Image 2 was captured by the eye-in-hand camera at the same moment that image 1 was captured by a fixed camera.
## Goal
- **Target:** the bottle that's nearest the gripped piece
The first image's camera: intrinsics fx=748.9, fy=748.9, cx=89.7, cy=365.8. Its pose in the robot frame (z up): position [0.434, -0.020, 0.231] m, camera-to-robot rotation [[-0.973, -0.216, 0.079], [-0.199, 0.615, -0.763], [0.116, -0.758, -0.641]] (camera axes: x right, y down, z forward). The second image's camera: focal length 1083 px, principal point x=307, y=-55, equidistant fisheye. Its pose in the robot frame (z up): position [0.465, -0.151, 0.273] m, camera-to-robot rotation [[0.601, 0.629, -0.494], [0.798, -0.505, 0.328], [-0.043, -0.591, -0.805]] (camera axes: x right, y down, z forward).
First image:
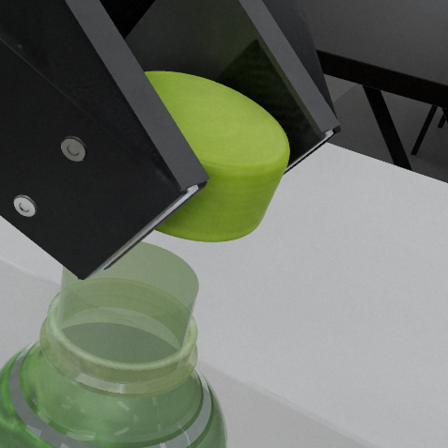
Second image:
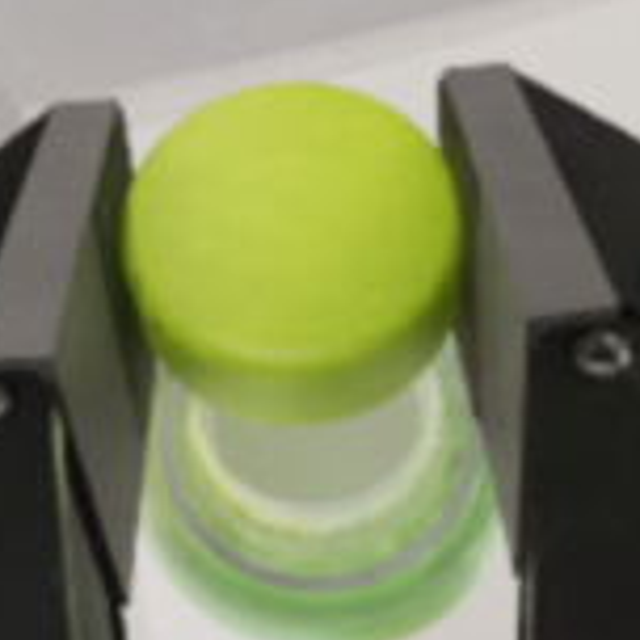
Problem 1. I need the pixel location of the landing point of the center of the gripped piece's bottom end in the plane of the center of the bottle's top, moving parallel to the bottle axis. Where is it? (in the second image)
x=307, y=338
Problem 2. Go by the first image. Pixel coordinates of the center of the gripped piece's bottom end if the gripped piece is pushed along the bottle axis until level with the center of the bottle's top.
x=155, y=290
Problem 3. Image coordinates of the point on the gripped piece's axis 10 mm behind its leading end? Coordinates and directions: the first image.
x=198, y=129
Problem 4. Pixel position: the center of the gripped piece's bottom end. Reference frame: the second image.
x=298, y=278
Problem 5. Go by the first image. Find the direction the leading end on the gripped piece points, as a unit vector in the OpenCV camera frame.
[-0.24, 0.66, 0.71]
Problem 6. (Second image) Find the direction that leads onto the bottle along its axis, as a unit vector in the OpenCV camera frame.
[0.04, 0.59, 0.81]
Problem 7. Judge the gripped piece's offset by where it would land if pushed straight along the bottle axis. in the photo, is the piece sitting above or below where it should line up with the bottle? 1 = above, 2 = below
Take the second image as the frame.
1
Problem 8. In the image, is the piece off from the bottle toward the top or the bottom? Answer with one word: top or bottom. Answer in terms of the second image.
top
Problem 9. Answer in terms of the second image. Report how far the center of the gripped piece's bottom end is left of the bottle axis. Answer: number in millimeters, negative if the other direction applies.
0
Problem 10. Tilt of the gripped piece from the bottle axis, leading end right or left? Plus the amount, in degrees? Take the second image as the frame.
right, 1.0°
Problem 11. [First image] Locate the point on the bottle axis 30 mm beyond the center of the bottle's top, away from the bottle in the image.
x=159, y=118
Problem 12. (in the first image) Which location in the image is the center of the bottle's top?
x=130, y=275
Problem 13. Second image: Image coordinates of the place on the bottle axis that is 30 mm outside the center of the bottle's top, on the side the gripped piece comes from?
x=298, y=312
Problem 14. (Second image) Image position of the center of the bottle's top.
x=312, y=390
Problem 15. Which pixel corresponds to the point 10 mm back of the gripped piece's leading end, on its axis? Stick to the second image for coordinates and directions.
x=290, y=223
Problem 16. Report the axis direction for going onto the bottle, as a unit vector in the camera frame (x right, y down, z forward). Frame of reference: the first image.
[-0.12, 0.76, 0.64]
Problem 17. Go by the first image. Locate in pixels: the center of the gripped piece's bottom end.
x=177, y=183
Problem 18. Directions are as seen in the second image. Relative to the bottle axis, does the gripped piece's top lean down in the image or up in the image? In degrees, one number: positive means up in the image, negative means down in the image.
9.6
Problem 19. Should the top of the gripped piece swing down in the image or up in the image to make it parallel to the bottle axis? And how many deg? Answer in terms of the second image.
down, 9.6°
